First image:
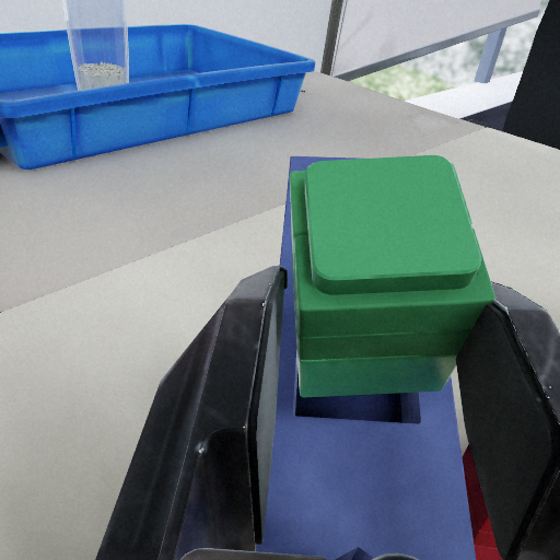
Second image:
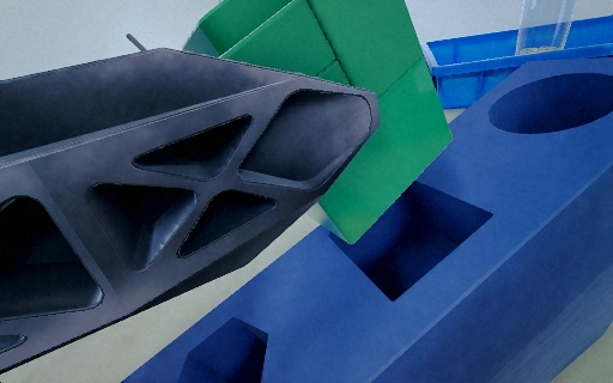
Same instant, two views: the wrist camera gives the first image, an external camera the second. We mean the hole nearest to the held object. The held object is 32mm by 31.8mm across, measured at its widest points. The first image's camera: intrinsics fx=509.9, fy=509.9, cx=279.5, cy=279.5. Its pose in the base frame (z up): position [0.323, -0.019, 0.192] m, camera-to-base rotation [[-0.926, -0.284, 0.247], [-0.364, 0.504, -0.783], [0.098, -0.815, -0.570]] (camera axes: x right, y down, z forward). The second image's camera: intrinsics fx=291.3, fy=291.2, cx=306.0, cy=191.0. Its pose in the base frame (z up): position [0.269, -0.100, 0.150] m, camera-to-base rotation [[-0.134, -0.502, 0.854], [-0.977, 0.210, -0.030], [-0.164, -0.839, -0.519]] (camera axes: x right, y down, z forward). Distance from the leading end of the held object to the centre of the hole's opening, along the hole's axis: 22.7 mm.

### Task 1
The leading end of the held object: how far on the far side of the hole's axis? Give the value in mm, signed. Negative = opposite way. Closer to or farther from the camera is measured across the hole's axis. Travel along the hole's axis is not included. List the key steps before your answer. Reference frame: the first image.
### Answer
The first image: leading end at (362, 331), hole at (355, 363)
The second image: leading end at (357, 173), hole at (398, 226)
Let g be the gap along the axis, d the offset away from the first image's camera, and s the offset to the right in the first image
s ≈ 0.1 mm
In the first image it looks 7.7 mm out along the axis: 0.48 g + 0.88 d = 7.7
In the second image it looks 15.5 mm out along the axis: 0.72 g + 0.16 d - 0.68 s = 15.5
Solving: g = 22.4 mm, d = -3.5 mm
Answer: -3.5
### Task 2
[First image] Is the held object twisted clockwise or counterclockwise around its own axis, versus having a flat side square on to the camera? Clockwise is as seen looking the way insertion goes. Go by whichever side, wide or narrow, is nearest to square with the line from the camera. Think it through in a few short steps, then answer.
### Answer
Across its leading end, its midline runs from (296, 334) to (429, 328)
Square to the camera, that would run from (298, 317) to (429, 346)
So it's rolled about 17° counterclockwise
Answer: counterclockwise
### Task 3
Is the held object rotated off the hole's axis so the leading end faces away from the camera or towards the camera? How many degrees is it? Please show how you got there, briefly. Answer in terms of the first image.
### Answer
If it were straight, the held object would be seen about 32° from end-on
It's seen about 29° from end-on
Its rear end leans 32 - 29 = 3° towards the camera, so its leading end points away from the camera
Answer: 3° away
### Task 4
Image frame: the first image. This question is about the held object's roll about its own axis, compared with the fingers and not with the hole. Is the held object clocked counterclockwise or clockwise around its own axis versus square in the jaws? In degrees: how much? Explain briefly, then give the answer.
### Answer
Across its leading end, its midline runs from (296, 334) to (429, 328)
Square in the fingers, that would run from (296, 328) to (430, 334)
So it's rolled about 6° counterclockwise
Answer: 6° counterclockwise
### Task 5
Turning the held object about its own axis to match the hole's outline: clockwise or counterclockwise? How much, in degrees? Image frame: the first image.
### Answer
6° clockwise
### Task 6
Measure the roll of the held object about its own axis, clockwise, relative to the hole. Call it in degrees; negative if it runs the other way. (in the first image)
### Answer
-6
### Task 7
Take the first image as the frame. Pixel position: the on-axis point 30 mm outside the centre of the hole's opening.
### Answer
(367, 301)
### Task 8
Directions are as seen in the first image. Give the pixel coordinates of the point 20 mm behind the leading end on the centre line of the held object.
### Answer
(371, 286)
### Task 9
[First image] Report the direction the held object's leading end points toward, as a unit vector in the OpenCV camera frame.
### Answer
[0.04, 0.55, 0.83]
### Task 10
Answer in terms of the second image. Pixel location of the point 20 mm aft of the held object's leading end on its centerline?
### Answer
(315, 105)
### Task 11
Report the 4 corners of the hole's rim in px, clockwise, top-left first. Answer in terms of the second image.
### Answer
(327, 235), (402, 175), (495, 214), (392, 302)
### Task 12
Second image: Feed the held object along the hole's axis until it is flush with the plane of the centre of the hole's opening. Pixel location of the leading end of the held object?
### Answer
(388, 233)
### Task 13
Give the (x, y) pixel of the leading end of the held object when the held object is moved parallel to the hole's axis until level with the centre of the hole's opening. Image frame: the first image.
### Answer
(354, 374)
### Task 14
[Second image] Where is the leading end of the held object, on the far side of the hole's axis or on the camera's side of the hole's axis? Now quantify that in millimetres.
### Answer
0.9 mm to the camera's side
